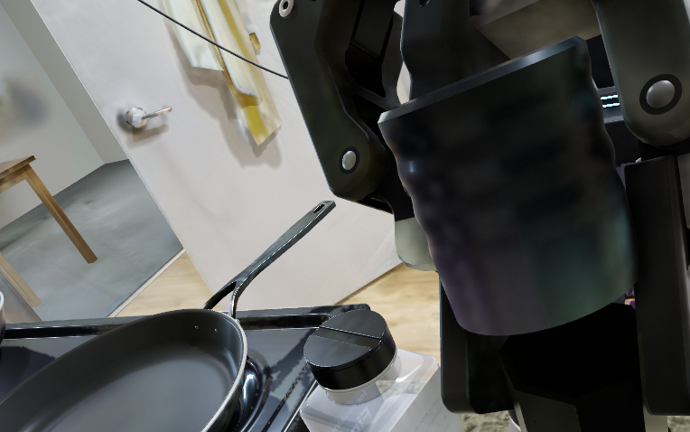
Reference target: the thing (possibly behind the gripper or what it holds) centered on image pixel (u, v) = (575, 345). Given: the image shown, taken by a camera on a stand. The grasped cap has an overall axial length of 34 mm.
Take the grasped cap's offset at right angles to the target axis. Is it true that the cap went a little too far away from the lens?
Yes
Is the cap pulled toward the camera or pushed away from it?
pushed
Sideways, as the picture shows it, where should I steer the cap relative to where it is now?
Further right
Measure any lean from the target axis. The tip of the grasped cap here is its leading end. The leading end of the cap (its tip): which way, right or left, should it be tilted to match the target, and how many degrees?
Left, 6°
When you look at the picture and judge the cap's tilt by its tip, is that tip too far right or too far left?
The tip is too far right.
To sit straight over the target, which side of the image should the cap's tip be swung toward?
Left
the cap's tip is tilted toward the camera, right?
yes
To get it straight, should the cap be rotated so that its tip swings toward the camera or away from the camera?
Away from the camera
